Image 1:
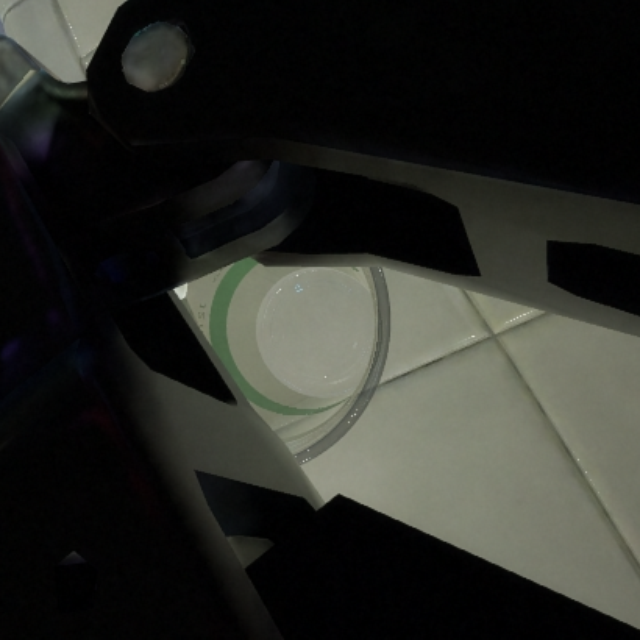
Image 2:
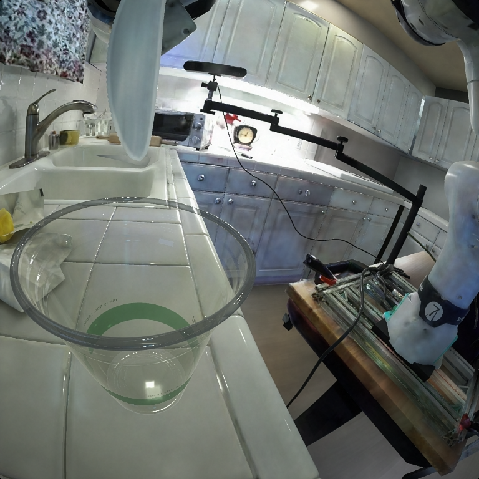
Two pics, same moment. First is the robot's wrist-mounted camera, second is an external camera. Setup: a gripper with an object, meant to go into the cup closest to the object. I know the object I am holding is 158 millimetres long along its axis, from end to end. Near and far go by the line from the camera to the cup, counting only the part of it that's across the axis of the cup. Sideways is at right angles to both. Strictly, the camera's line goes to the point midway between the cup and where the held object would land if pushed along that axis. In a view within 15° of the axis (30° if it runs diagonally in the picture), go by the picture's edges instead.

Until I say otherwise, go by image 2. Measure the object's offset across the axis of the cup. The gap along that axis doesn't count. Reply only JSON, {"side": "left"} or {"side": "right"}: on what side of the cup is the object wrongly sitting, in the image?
{"side": "right"}
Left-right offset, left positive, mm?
-0.9 mm
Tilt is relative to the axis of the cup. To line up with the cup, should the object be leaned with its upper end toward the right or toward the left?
Its upper end should be leaned toward the right.
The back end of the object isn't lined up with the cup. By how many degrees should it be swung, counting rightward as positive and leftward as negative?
+6.9°
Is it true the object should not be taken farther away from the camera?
No
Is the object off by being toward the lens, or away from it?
Toward the lens, 2.2 mm.
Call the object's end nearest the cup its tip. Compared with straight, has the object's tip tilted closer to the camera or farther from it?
Farther from the camera.
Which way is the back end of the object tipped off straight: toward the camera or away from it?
The back end is tipped toward the camera.
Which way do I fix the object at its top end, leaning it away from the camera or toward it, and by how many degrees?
Away from the camera, 3.4°
